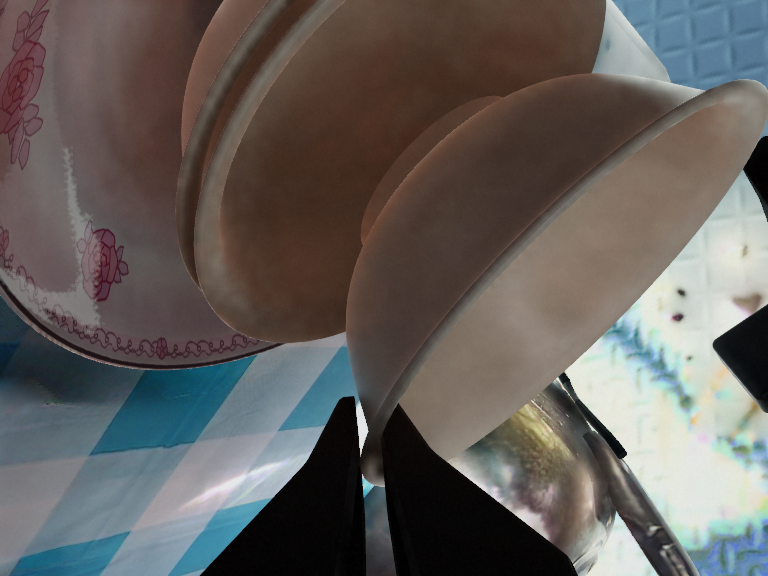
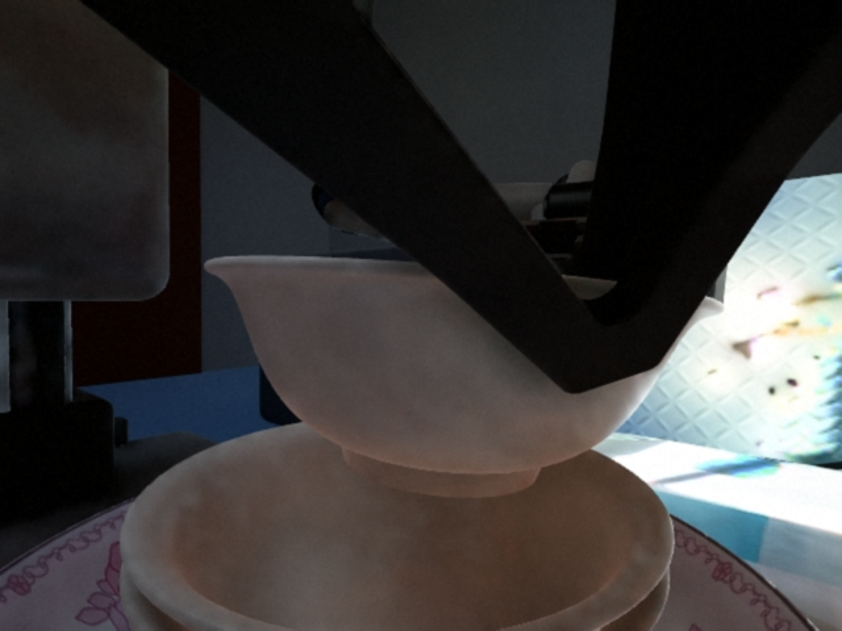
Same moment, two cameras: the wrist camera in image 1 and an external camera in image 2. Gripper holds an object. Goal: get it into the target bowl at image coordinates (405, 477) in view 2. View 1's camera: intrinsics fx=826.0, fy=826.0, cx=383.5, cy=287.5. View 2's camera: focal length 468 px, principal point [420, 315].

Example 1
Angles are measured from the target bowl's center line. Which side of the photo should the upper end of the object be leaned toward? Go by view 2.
The left.
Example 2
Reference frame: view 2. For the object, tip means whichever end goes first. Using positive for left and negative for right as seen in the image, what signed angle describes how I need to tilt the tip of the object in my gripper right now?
-4°
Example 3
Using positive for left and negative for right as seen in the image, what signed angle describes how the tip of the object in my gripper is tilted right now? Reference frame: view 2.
4°
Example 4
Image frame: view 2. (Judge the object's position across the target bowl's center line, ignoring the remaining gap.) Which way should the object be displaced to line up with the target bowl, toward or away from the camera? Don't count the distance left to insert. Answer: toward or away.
toward
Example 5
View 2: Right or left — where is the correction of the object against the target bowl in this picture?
Left
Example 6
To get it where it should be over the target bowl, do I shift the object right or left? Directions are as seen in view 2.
left
